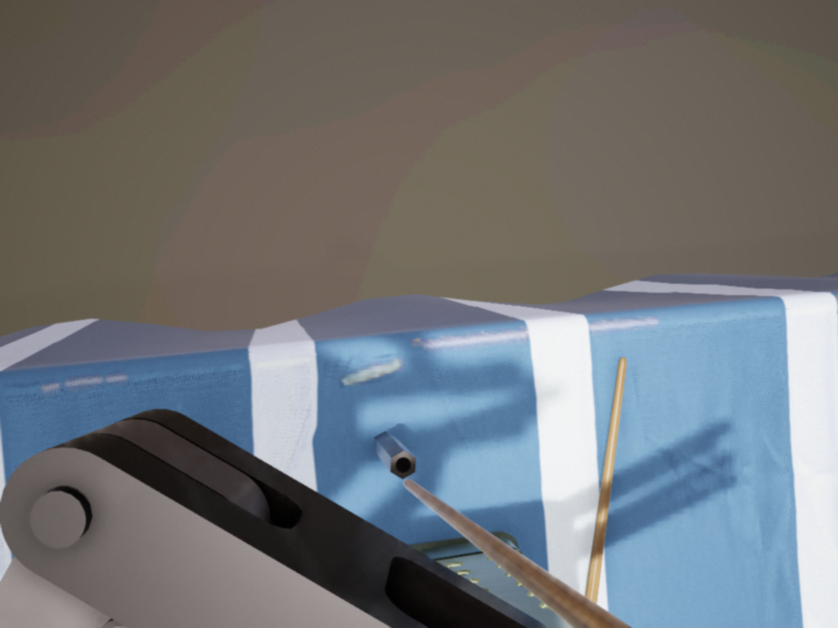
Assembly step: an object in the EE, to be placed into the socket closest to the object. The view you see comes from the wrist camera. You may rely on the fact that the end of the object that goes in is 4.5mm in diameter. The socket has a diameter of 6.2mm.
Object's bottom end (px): (406, 482)
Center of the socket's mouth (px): (403, 464)
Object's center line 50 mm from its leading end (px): (446, 512)
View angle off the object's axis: 19°
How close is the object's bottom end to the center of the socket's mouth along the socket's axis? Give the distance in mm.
Unclear from nearly end-on: about 0 to 34 mm. A side view would help.
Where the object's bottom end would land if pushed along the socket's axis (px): (401, 475)
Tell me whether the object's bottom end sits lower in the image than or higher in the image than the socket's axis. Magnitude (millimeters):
Lower, 4.4 mm
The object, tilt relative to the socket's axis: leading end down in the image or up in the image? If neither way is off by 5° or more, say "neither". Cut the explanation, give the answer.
neither
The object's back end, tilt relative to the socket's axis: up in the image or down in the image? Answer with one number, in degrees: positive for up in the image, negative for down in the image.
0
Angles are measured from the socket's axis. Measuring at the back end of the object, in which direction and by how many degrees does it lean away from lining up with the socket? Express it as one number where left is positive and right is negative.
-6°
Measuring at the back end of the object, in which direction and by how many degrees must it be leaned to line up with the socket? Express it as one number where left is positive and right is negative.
+6°
